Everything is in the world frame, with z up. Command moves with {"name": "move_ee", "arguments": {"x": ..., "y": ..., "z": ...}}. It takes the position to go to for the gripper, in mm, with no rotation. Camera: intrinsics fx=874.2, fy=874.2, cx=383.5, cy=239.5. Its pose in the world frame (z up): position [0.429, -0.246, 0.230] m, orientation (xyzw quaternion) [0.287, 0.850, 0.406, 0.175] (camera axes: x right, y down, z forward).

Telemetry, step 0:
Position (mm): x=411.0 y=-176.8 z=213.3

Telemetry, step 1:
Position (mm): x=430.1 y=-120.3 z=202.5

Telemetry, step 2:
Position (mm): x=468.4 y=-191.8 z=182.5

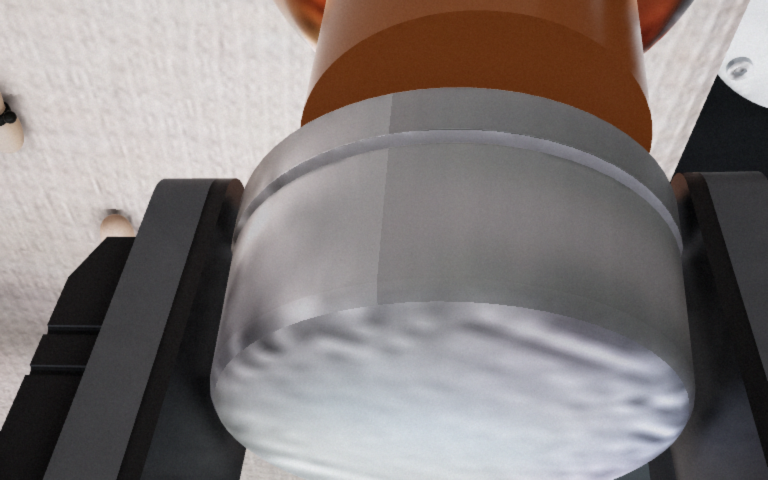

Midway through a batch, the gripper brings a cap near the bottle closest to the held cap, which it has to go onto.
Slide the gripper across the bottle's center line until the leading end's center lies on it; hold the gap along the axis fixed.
{"name": "move_ee", "arguments": {"x": 465.2, "y": -193.3, "z": 182.5}}

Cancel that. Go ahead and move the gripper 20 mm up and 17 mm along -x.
{"name": "move_ee", "arguments": {"x": 451.4, "y": -191.8, "z": 202.5}}

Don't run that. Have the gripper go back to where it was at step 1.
{"name": "move_ee", "arguments": {"x": 430.1, "y": -120.3, "z": 202.5}}
